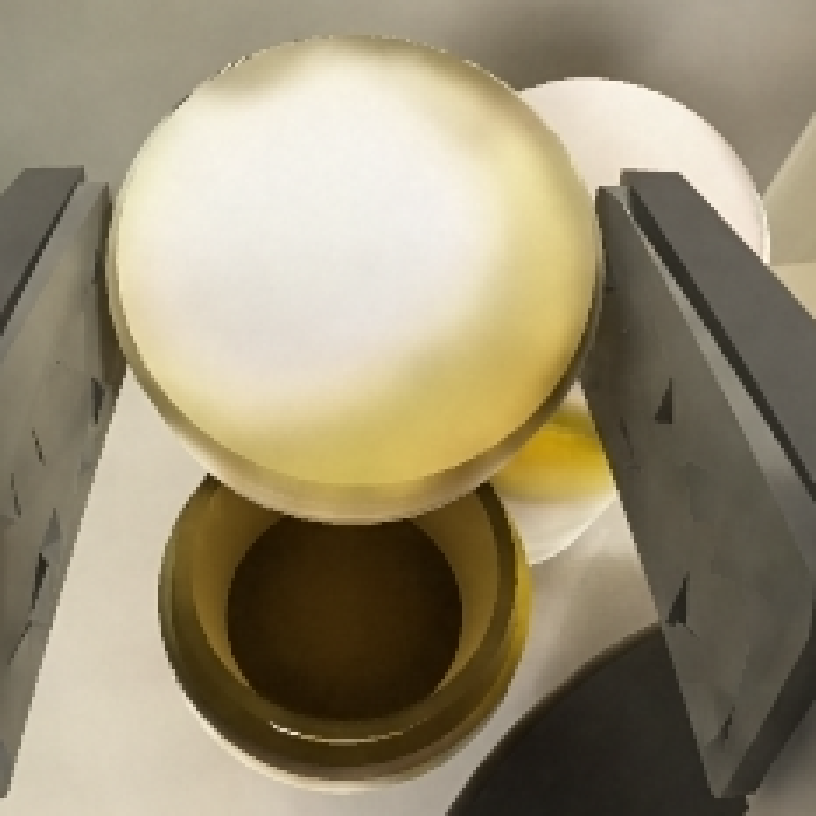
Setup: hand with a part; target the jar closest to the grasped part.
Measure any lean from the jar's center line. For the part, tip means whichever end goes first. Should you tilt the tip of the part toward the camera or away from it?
toward

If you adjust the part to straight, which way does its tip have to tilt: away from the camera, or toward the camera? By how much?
Toward the camera, 10 degrees

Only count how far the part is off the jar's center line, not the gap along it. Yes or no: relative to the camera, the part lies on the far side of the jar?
Yes

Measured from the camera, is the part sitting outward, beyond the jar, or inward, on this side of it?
Outward

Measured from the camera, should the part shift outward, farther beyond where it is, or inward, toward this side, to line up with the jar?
Inward
